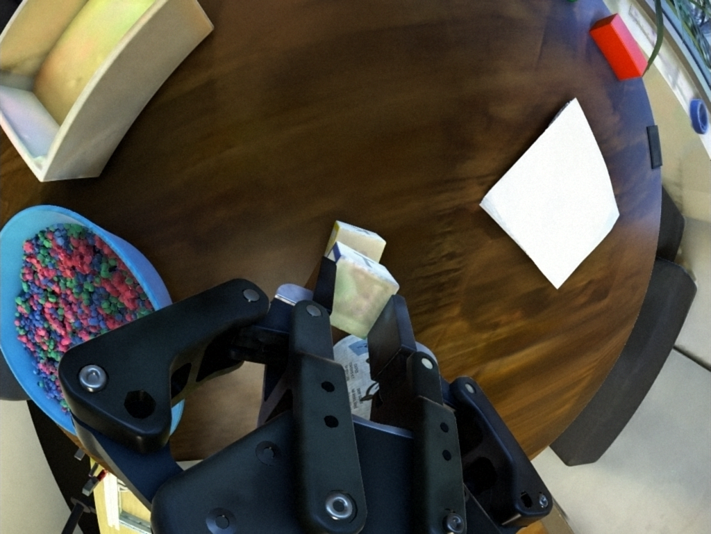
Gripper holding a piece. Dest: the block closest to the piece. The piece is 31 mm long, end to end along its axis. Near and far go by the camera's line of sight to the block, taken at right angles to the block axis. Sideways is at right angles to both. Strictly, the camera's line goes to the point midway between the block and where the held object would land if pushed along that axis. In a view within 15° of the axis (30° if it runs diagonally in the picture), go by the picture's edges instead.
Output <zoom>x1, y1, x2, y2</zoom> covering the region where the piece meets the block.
<zoom>270, 180, 430, 340</zoom>
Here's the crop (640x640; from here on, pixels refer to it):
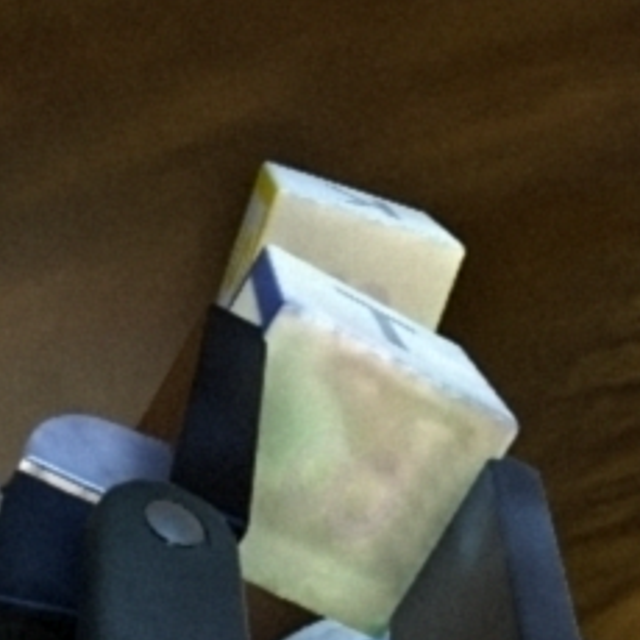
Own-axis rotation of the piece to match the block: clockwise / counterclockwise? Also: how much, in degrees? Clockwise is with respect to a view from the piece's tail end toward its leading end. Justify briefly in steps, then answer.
Across its leading end, its midline runs from (251, 487) to (365, 294)
Matched to the block, that would run from (271, 495) to (345, 285)
So it's rolled about 11° clockwise
Final answer: 11° counterclockwise
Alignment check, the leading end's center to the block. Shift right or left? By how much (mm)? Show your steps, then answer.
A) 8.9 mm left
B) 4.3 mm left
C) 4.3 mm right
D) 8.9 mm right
Leading end at (307, 392), block at (341, 311)
Gap along the axis ≈ 21.9 mm
Pushed straight on, it lands at (290, 346)
Its miss has a component of 61.5 px left
Scale that way ≈ 6.88 px/mm
Offset = 61.5 / 6.88 = 8.9 mm
Final answer: D
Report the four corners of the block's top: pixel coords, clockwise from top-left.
(277, 184), (469, 247), (401, 430), (213, 376)
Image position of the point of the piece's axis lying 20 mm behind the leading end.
(326, 445)
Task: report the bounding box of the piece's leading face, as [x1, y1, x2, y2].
[150, 238, 463, 535]
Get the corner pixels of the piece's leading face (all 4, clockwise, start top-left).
(263, 238), (463, 348), (348, 535), (150, 437)
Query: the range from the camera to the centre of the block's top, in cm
18.5 cm
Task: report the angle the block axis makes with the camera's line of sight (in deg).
16
